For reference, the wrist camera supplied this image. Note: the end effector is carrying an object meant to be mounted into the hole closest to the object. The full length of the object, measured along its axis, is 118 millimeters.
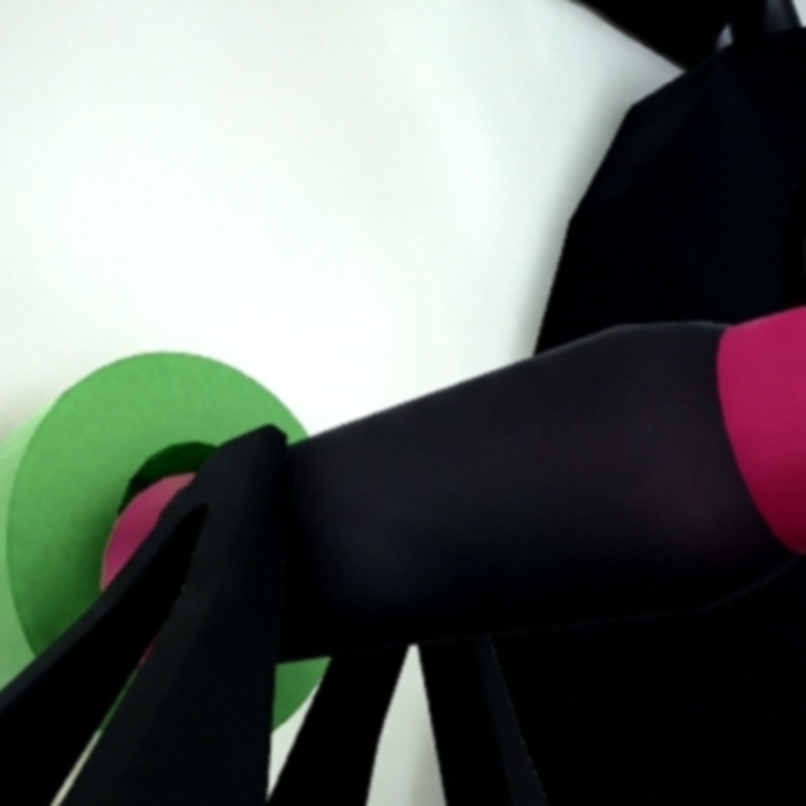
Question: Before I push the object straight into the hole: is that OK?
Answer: Not yet. Move the object 7.1 mm up in the image and 7.9 mm away from the camera. Then push it straight in.
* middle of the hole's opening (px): [204, 539]
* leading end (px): [189, 578]
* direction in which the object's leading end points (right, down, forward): [-0.58, 0.27, 0.77]
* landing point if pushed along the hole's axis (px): [180, 579]
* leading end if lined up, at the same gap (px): [214, 536]
